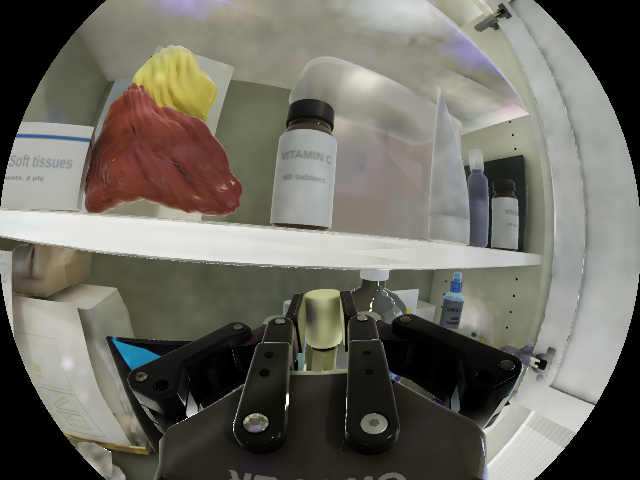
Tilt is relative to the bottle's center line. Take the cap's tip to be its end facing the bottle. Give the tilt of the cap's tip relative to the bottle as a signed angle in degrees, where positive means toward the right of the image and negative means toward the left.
+7°
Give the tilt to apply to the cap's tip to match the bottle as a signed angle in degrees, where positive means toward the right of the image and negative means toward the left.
-7°
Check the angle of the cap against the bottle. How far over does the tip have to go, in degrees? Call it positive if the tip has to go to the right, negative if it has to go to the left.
-7°
